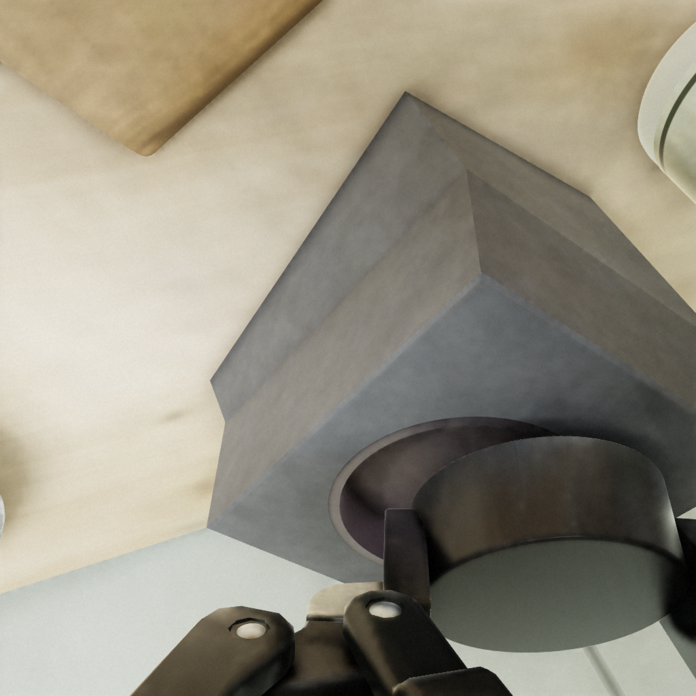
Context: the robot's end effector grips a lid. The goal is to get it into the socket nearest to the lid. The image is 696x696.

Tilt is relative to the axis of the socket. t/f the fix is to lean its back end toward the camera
true
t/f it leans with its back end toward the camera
false
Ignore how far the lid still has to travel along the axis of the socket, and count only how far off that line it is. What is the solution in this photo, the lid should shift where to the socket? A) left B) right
A
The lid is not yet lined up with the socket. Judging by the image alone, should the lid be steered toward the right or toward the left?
Toward the left
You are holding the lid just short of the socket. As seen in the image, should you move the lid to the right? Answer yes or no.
No
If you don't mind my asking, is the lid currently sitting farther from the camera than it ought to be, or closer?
closer
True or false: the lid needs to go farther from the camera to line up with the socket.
True
